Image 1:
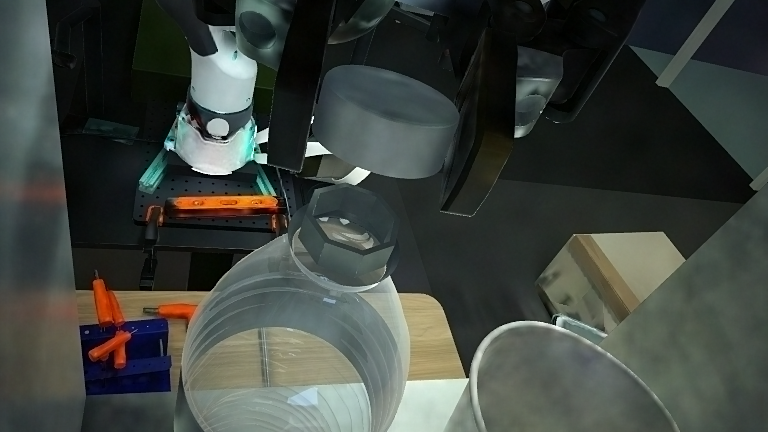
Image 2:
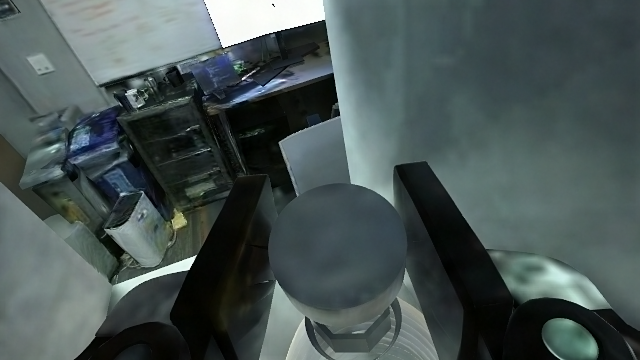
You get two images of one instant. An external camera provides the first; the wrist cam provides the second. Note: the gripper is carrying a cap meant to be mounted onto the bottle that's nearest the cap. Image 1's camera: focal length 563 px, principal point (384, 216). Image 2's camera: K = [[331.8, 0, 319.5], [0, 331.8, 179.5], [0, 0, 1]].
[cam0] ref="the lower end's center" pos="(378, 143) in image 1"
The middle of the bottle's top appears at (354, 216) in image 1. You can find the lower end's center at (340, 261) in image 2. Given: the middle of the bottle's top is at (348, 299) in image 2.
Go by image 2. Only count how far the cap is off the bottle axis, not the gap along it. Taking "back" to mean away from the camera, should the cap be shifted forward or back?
back

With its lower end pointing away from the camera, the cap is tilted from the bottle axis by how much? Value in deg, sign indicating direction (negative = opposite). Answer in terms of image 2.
12

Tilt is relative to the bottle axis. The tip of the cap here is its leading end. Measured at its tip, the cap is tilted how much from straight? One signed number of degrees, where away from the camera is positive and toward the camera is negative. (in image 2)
+12°
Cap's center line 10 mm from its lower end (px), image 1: (392, 98)
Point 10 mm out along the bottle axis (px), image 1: (367, 184)
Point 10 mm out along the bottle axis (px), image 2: (343, 278)
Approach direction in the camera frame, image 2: [0.18, 0.75, 0.64]
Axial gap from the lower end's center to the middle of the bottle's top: 19.7 mm
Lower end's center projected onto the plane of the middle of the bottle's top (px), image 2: (351, 305)
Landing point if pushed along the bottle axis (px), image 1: (352, 210)
